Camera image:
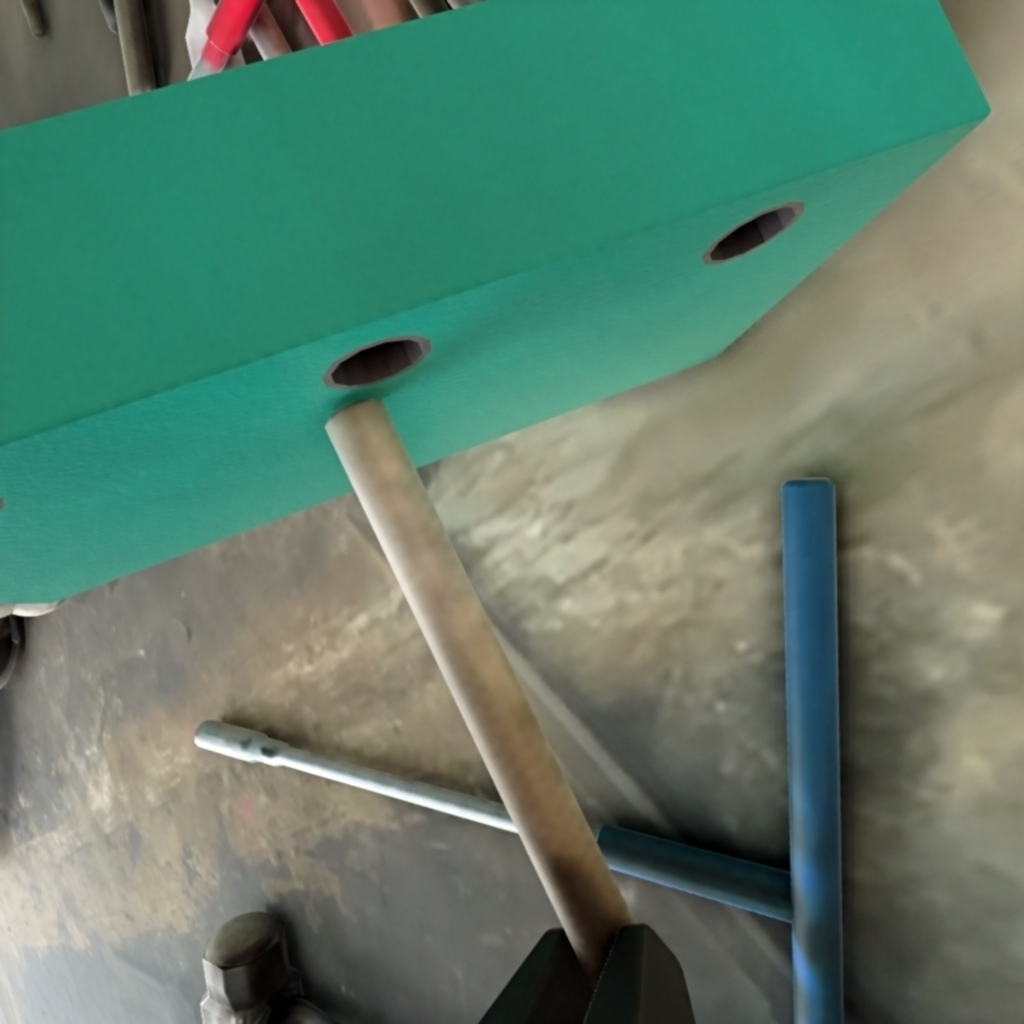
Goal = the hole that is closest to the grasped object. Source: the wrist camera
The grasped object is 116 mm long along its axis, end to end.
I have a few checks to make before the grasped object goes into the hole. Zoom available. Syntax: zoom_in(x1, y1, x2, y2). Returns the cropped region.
zoom_in(110, 240, 470, 600)
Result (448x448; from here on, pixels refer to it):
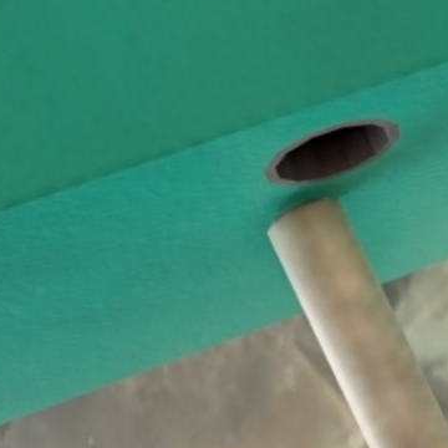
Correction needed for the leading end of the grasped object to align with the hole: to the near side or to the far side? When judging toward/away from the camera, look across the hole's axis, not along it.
Near side
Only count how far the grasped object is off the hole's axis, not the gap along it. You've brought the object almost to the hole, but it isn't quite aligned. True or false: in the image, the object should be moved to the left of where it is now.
False
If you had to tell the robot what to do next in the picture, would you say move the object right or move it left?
I'd say move it right.
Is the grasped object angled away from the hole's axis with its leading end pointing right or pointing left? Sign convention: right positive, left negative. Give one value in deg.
-4
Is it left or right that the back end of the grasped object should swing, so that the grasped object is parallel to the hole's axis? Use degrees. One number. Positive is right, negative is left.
-4
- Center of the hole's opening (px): (333, 153)
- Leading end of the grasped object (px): (300, 210)
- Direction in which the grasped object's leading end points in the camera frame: [-0.44, -0.89, 0.07]
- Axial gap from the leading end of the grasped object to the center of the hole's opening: 1.0 mm
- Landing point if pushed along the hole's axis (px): (298, 203)
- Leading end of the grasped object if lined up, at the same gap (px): (336, 161)
